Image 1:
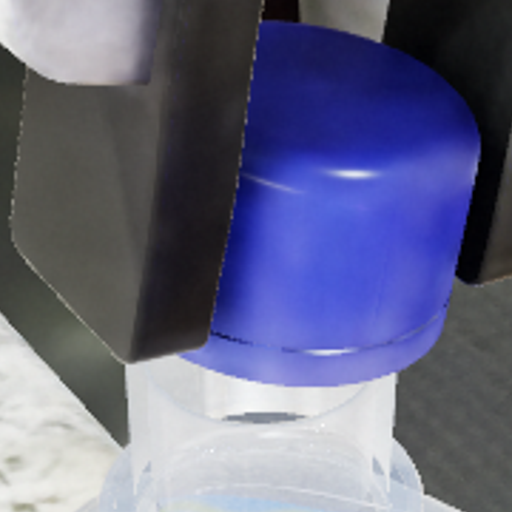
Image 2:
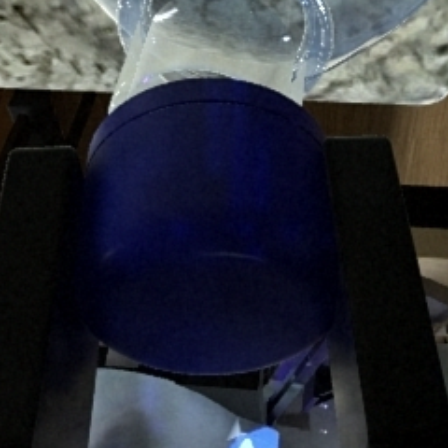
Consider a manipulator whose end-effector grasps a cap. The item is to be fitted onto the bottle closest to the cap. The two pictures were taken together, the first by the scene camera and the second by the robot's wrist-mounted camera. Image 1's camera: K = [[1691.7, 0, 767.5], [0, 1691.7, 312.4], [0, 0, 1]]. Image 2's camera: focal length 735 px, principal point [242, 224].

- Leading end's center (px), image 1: [283, 291]
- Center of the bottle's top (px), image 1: [263, 347]
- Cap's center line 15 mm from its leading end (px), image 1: [307, 155]
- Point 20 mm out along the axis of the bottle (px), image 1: [264, 177]
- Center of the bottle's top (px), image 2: [202, 134]
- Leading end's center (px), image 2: [210, 170]
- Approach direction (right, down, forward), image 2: [0.12, -0.77, 0.62]
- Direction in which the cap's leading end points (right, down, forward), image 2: [-0.03, -0.77, 0.63]
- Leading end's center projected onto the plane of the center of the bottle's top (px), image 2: [217, 136]
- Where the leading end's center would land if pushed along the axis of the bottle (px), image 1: [283, 340]
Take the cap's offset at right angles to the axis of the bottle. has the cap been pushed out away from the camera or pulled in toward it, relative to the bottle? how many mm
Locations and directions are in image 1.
pushed out away from the camera, 1 mm
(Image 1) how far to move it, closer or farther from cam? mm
closer, 1 mm
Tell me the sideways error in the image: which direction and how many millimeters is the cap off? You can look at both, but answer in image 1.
Right, 2 mm
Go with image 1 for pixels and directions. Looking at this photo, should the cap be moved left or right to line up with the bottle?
It should be moved left.
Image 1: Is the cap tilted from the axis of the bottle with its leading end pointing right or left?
Left
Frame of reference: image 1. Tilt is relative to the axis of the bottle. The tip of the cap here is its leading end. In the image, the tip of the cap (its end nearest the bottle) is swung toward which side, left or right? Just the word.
left
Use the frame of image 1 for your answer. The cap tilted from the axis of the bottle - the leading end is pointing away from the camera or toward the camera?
Toward
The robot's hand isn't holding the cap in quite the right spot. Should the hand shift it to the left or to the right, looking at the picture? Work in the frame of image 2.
It should shift it to the left.
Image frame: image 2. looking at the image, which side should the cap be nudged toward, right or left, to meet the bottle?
left
